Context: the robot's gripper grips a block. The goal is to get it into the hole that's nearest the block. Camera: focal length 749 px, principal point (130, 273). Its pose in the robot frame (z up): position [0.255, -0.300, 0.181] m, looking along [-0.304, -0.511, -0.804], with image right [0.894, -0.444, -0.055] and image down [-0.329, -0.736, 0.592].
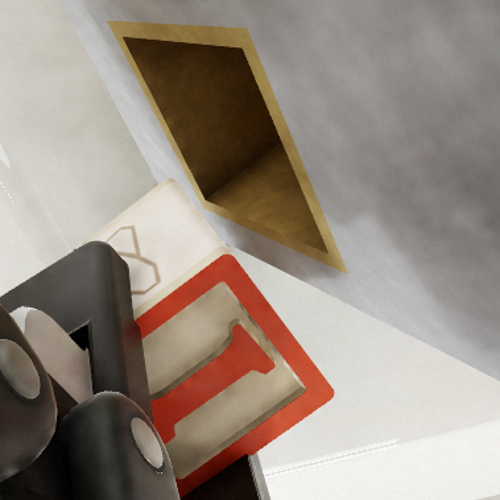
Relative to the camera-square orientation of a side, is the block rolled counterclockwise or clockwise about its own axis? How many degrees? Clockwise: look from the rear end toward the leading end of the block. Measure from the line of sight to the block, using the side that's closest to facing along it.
Clockwise, 32°
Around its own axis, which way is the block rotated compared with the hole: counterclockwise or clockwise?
Counterclockwise
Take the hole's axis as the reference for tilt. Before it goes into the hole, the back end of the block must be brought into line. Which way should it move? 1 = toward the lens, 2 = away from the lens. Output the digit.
1
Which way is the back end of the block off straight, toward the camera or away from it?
Away from the camera, by 17°.
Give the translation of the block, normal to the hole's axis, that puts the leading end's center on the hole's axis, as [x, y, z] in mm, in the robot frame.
[-2.3, 19.5, -3.5]
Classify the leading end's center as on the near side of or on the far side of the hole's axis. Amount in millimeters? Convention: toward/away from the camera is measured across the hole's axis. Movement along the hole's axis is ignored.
Far side, 7 mm
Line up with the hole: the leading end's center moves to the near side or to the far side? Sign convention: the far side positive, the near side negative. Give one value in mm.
-7
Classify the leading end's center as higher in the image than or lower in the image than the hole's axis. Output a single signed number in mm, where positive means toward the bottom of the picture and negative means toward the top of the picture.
19
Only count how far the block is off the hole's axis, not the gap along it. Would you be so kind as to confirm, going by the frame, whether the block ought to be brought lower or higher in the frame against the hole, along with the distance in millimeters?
Higher, 19 mm
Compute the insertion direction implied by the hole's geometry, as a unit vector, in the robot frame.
[0.84, 0.00, -0.54]
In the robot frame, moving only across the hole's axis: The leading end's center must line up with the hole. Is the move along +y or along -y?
+y
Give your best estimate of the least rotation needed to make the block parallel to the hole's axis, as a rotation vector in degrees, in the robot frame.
[-5, 15, -7]
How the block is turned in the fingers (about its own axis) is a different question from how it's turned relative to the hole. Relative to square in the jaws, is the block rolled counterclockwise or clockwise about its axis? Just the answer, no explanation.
Counterclockwise
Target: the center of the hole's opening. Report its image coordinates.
(219, 139)
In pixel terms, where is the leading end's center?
(249, 278)
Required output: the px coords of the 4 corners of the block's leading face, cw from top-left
(171, 174), (229, 249), (338, 395), (263, 298)
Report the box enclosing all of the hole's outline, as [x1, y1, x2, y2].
[122, 36, 329, 254]
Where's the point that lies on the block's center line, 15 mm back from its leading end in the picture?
(169, 337)
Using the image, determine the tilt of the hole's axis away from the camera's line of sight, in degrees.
68°
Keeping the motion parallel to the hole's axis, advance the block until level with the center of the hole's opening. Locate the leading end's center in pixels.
(284, 250)
